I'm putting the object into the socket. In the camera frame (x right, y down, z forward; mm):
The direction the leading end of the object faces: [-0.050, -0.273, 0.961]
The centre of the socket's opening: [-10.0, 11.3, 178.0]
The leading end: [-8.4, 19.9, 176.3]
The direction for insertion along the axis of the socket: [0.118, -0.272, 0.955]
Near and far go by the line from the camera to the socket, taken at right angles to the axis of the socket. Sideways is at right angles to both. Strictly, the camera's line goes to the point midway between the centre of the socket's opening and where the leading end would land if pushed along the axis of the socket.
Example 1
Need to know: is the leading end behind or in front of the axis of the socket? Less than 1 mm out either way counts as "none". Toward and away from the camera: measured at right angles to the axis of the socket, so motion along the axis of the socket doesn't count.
behind
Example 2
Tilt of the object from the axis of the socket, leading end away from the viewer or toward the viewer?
away
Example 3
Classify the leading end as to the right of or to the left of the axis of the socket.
right
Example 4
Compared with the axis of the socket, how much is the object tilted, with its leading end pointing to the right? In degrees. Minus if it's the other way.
-9
